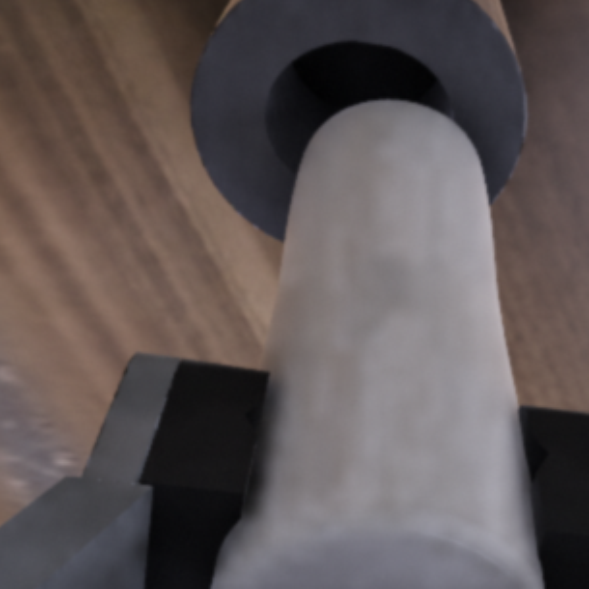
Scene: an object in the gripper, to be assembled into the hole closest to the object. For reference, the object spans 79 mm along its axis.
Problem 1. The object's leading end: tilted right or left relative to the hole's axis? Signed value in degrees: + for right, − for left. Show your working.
Leading end at (391, 170)
50 mm back along its center line: (385, 389)
If it were straight, that would be at (385, 382)
The difference has a component of 0.2 px right
At about 8.26 px/mm, that's 0.2 / 8.26 = 0.0 mm
Its rear end leans asin(0.0 / 50) = 0° that way
Answer: 0
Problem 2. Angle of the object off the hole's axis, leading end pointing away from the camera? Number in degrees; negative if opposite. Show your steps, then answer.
Leading end at (391, 170)
50 mm back along its center line: (385, 389)
If it were straight, that would be at (385, 382)
The difference has a component of 7.5 px away from the camera
At about 6.46 px/mm, that's 7.5 / 6.46 = 1.2 mm
Its rear end leans asin(1.2 / 50) = 1° that way, so its leading end points towards the camera
Answer: -1
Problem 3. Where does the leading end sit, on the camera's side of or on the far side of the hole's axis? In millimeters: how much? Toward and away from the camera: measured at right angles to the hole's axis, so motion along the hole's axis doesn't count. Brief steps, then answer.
Leading end at (391, 170), hole at (359, 121)
Gap along the axis ≈ 1.6 mm
Pushed straight in, it lands at (392, 165)
Its miss has a component of 41.7 px away from the camera
Scale that way ≈ 5.07 px/mm
Offset = 41.7 / 5.07 = 8.2 mm
Answer: 8.2 mm to the far side
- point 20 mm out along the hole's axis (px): (352, 182)
